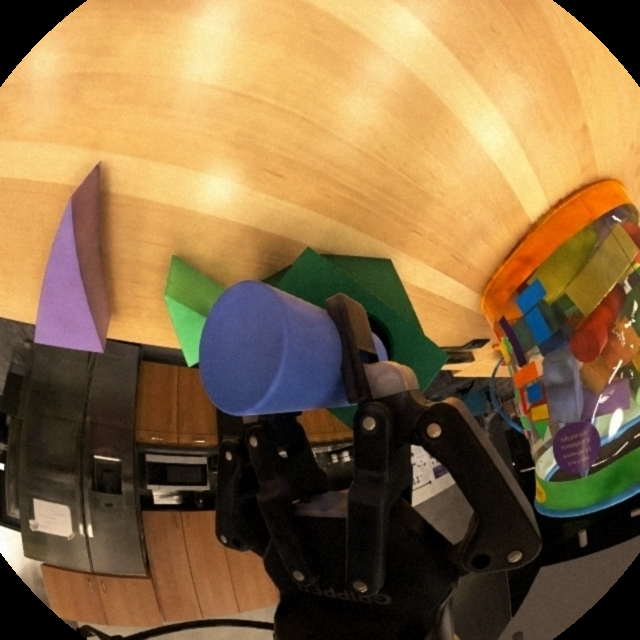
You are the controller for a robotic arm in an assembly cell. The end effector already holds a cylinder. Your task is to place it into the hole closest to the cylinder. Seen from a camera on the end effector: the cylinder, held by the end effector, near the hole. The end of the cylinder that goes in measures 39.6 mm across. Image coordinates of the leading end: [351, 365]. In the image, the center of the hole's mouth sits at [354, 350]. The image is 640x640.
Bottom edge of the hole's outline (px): [354, 391]
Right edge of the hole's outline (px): [395, 349]
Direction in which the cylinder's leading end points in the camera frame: [0.54, 0.22, 0.81]
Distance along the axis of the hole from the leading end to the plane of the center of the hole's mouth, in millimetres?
Can't tell exactly when looking along the axis: probably 6 to 21 mm. A look from the side would help.
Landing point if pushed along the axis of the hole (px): [352, 364]
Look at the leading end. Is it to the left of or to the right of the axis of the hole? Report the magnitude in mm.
1 mm left
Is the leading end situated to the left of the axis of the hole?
Yes
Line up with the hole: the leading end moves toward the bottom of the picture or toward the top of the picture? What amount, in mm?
8 mm up
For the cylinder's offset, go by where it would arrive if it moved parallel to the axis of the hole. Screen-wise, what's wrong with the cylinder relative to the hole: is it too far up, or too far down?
It's too far down on the screen.
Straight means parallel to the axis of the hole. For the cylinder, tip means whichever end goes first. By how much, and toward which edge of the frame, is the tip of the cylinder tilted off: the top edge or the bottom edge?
6° toward the bottom edge
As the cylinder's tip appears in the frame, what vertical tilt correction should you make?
Tip tilted up
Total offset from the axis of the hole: 8 mm
